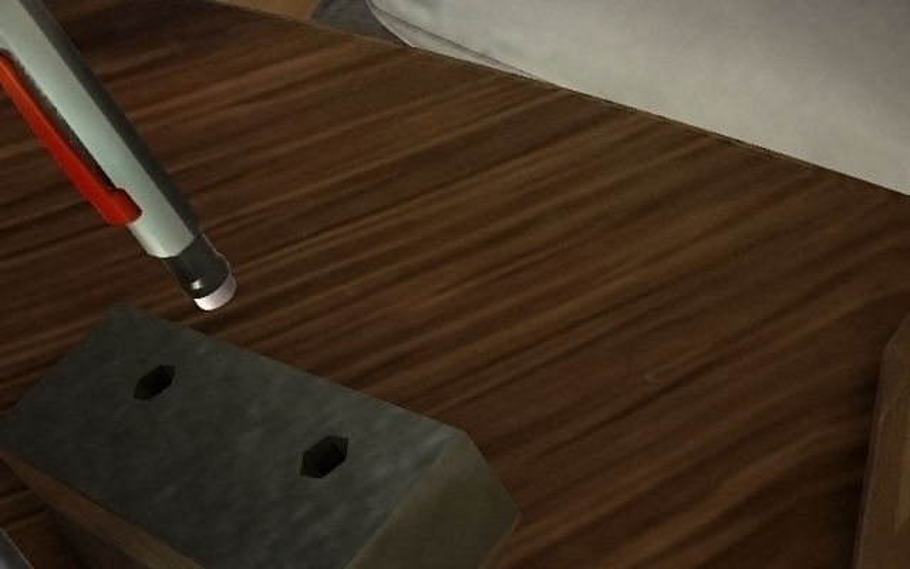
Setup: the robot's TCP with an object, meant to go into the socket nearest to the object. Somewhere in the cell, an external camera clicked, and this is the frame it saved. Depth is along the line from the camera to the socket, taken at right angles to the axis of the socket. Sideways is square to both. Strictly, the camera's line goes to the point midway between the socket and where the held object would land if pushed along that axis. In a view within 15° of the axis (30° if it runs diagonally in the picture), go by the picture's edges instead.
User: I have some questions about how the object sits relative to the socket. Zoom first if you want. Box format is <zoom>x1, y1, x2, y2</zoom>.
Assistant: <zoom>0, 30, 480, 510</zoom>
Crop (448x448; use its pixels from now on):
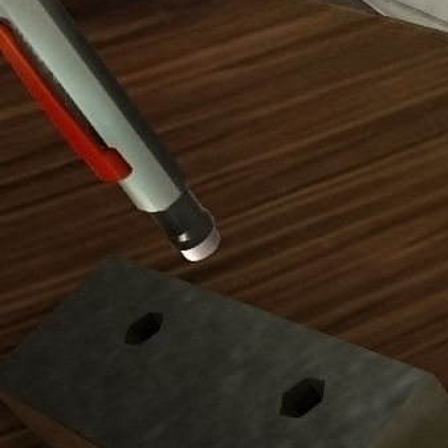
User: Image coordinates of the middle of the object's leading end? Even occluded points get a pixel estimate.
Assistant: (204, 248)
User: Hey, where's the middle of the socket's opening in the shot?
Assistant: (302, 397)
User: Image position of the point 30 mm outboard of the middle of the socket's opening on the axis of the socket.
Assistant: (210, 278)
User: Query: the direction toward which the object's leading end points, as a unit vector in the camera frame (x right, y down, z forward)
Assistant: [0.44, 0.70, 0.56]
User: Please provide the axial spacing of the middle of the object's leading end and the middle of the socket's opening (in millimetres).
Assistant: 36.2 mm
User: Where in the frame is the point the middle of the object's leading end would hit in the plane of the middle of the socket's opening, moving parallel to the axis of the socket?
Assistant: (316, 395)
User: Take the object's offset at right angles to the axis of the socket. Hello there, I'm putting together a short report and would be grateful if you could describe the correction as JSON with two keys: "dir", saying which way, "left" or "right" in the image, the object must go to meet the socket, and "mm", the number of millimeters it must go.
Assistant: {"dir": "left", "mm": 2.2}
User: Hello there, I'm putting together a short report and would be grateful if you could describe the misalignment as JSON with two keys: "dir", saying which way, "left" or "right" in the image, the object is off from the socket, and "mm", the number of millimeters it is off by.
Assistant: {"dir": "right", "mm": 2.2}
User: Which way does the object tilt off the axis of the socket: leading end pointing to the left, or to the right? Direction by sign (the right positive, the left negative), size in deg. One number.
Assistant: -1
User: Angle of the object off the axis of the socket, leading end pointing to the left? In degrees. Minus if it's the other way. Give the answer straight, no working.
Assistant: 1
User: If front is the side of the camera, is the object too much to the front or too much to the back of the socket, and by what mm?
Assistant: Too much to the front, 2.0 mm.
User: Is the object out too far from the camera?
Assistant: No
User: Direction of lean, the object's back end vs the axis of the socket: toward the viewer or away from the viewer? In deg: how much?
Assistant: 0 deg
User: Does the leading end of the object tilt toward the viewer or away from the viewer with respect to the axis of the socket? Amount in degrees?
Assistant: 0 deg
